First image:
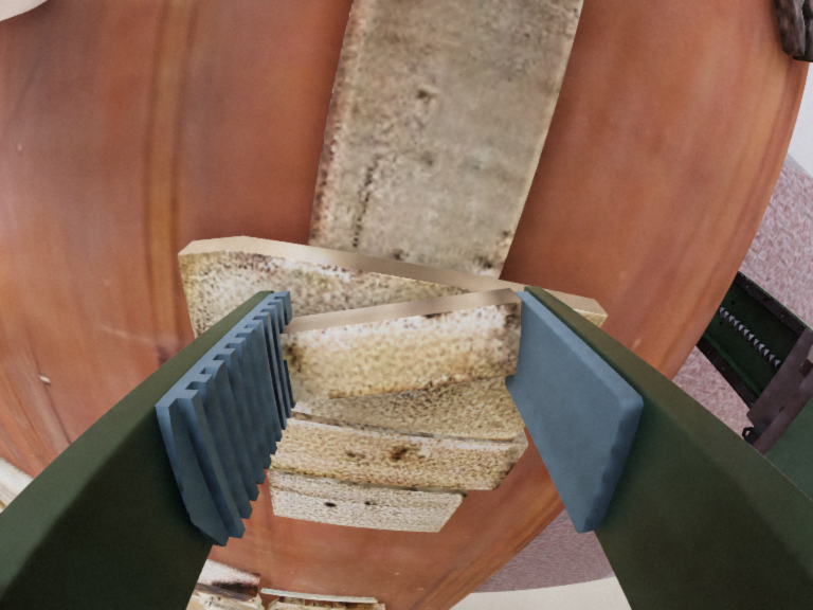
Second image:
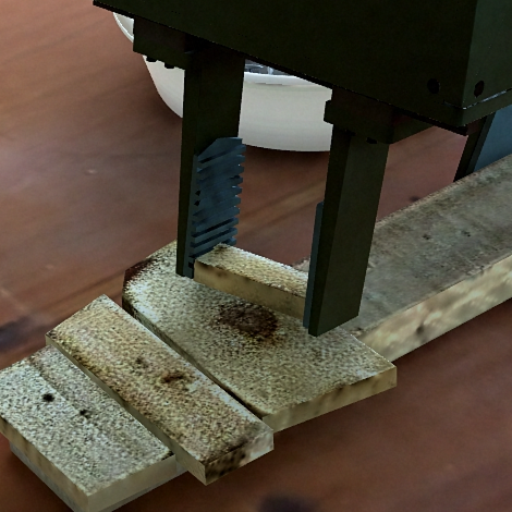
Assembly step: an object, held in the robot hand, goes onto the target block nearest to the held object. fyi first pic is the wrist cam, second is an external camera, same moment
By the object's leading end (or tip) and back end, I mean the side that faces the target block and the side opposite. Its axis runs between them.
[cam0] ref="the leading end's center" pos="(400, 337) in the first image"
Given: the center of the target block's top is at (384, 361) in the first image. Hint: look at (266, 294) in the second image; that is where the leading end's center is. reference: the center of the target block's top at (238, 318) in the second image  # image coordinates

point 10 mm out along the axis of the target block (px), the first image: (384, 388)
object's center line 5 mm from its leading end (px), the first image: (400, 348)
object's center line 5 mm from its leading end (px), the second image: (267, 281)
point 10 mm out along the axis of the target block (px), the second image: (236, 295)
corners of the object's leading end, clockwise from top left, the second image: (193, 281), (218, 263), (341, 307), (317, 326)
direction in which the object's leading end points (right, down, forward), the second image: [0.00, 0.89, 0.46]
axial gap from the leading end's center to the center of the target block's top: 5.5 mm
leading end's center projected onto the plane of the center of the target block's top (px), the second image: (267, 306)
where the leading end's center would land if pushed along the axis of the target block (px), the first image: (399, 323)

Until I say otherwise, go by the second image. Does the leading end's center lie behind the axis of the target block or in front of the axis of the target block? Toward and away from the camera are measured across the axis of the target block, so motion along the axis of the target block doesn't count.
behind

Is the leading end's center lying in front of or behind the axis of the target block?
behind

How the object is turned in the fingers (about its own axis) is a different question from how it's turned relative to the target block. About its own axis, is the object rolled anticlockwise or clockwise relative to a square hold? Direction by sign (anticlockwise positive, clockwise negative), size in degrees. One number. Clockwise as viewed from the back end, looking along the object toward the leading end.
7

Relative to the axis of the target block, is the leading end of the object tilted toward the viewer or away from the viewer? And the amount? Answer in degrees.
toward, 8 degrees

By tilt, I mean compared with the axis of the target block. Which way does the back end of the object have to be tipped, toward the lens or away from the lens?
Toward the lens

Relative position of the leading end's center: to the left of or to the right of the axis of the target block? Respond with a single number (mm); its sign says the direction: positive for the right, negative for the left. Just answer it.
10.1

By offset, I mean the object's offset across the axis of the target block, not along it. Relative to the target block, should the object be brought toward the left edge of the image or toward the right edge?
It should be brought toward the left edge.

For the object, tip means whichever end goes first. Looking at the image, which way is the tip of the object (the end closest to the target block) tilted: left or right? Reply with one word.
left

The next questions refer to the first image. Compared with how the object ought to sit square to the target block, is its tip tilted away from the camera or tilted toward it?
Away from the camera
